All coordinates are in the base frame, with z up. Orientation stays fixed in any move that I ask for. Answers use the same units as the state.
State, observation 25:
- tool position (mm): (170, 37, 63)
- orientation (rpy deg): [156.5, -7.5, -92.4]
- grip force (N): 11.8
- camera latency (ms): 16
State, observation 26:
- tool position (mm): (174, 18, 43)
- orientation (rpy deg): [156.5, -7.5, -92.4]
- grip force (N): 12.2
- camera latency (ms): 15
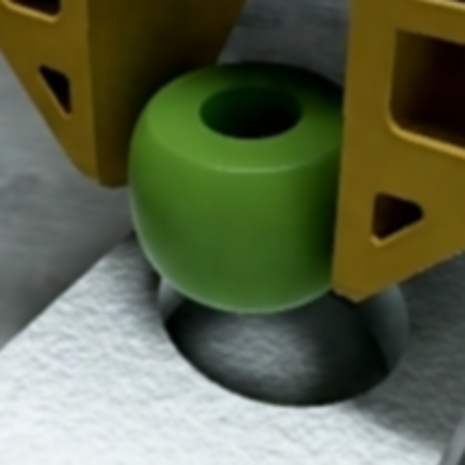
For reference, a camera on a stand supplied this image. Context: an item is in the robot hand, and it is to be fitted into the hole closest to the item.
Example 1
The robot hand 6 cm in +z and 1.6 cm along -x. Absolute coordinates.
(158, 18, 103)
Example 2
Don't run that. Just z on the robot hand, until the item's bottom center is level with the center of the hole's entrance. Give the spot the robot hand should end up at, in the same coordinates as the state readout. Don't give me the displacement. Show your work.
Now at (174, 18, 43)
Move by (0, 0, -7)
x: 174 + 0 = 174
y: 18 + 0 = 18
z: 43 - 7 = 36
Answer: (174, 18, 36)
